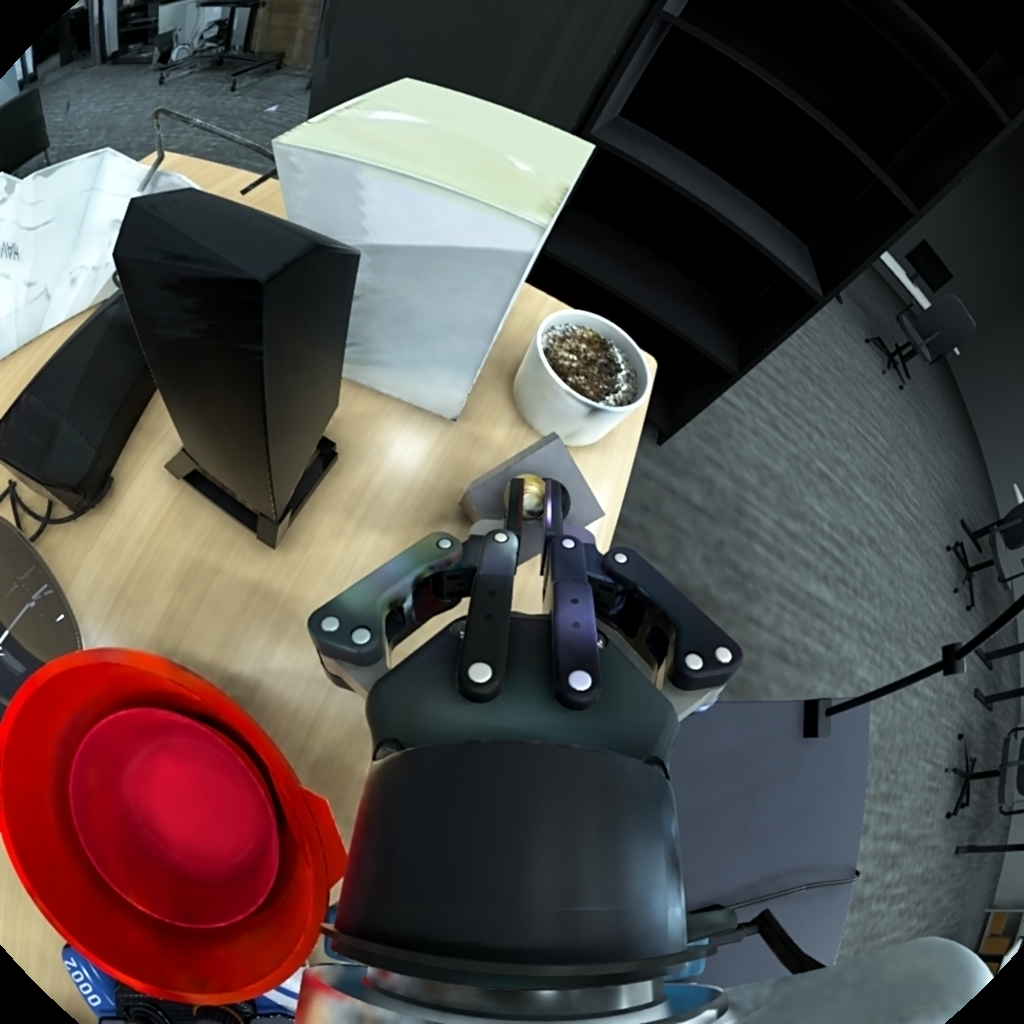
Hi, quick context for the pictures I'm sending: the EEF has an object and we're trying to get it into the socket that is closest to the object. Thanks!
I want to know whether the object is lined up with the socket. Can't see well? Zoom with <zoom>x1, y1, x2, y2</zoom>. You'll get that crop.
<zoom>440, 460, 580, 600</zoom>
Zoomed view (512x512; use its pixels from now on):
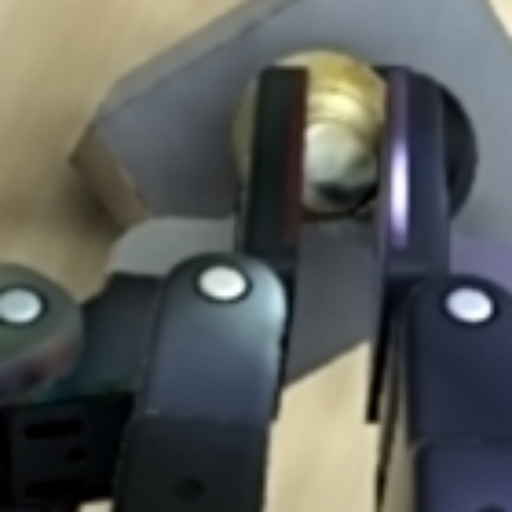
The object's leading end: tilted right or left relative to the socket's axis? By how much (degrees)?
1.4 deg left
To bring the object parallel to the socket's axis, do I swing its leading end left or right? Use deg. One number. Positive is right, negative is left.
1.4
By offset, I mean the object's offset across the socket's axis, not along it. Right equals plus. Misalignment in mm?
-8.4 mm
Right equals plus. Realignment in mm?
8.4 mm
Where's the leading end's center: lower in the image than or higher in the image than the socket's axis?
Higher
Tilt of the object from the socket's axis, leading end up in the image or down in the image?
Down
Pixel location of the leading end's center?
(317, 136)
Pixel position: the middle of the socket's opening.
(384, 158)
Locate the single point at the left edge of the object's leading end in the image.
(232, 136)
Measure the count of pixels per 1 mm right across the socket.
8.0
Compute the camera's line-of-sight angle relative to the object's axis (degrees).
6.9
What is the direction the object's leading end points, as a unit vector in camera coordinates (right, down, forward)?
[-0.01, -0.14, 0.99]
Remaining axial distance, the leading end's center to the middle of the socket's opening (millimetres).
Can't tell exactly when looking along the axis: about 0 to 18 mm. A look from the side would settle it.
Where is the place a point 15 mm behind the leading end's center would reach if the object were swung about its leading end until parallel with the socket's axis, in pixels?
(320, 163)
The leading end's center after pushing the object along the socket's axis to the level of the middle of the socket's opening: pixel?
(317, 133)
